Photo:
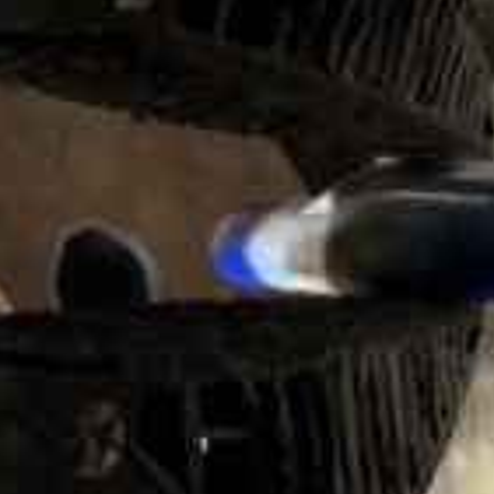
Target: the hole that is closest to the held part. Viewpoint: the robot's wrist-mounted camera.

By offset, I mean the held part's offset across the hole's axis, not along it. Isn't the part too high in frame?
No
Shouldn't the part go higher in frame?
Yes
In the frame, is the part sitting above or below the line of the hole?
Below
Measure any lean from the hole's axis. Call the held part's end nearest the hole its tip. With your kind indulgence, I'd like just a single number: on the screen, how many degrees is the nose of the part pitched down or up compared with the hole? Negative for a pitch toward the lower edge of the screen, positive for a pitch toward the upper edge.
+13°
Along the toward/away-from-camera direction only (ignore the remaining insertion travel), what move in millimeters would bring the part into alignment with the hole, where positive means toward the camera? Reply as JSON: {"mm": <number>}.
{"mm": 2.6}
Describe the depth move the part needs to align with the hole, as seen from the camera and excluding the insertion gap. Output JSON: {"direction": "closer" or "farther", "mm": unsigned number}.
{"direction": "closer", "mm": 2.6}
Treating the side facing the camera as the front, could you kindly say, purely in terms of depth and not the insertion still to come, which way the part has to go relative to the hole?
Toward the front
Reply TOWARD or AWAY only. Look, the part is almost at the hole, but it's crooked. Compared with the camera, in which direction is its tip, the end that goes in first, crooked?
AWAY
